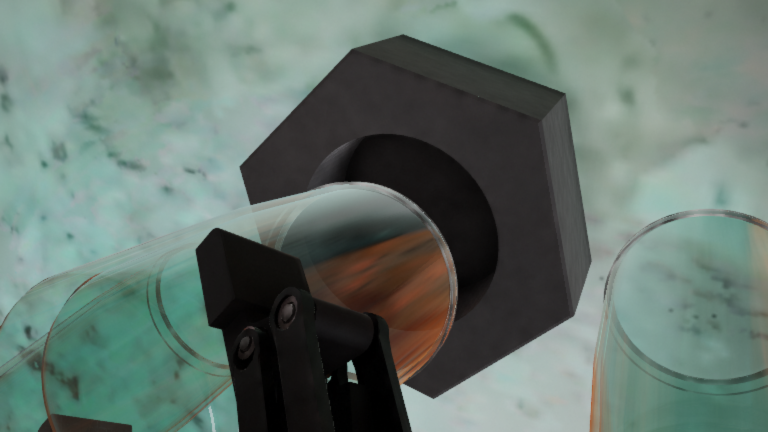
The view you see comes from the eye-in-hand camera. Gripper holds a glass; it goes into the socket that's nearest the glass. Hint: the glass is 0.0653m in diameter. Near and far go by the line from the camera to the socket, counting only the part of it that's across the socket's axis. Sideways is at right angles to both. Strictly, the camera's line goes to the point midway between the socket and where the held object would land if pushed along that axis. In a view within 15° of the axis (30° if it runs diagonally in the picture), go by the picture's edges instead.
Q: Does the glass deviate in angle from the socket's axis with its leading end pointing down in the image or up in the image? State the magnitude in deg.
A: 8° down
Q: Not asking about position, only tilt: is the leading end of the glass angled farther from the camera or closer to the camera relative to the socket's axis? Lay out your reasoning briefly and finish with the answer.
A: Leading end at [360, 282]
50 mm back along its center line: [277, 326]
If it were straight, that would be at [279, 364]
The difference has a component of 21.3 px closer to the camera
At about 2.94 px/mm, that's 21.3 / 2.94 = 7.2 mm
Its back end leans asin(7.2 / 50) = 8° that way, so its leading end points farther from the camera
Answer: Farther
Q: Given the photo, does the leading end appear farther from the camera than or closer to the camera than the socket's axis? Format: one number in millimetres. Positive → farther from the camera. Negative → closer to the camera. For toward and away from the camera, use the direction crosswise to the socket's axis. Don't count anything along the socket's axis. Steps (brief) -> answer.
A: Leading end at [360, 282], socket at [394, 236]
Gap along the axis ≈ 9.8 mm
Pushed straight in, it lands at [373, 270]
Its miss has a component of 39.2 px farther from the camera
Scale that way ≈ 2.61 px/mm
Offset = 39.2 / 2.61 = 15.0 mm
Answer: 15.0
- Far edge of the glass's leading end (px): [297, 341]
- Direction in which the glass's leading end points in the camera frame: [0.39, -0.13, 0.91]
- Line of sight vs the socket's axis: 31°
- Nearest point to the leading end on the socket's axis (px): [383, 248]
